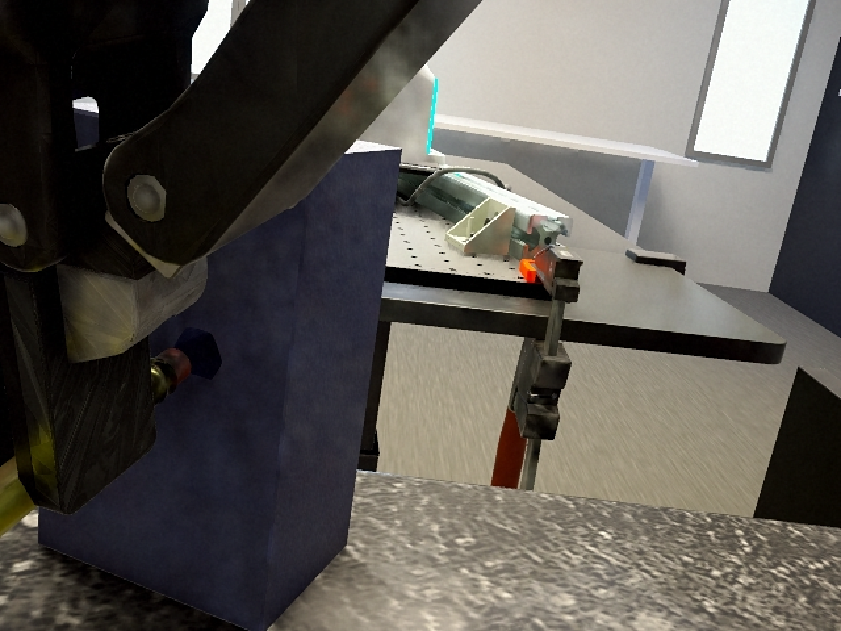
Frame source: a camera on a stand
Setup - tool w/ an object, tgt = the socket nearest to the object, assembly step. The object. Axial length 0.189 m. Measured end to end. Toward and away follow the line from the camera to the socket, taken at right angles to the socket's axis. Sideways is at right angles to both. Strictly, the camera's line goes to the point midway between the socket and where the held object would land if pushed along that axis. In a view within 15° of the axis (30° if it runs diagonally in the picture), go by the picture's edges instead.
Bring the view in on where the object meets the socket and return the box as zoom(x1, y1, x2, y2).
zoom(130, 270, 270, 410)
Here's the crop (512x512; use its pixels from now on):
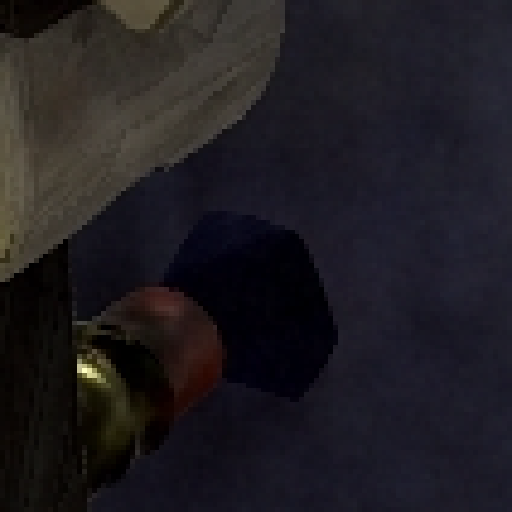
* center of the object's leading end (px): (176, 336)
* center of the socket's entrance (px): (247, 312)
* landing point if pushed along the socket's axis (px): (222, 317)

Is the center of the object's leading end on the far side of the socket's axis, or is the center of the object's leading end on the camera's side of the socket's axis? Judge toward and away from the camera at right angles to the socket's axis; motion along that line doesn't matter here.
far side

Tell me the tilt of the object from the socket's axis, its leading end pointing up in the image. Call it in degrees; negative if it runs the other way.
11

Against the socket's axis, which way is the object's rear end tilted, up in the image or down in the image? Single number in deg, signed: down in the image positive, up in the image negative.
11
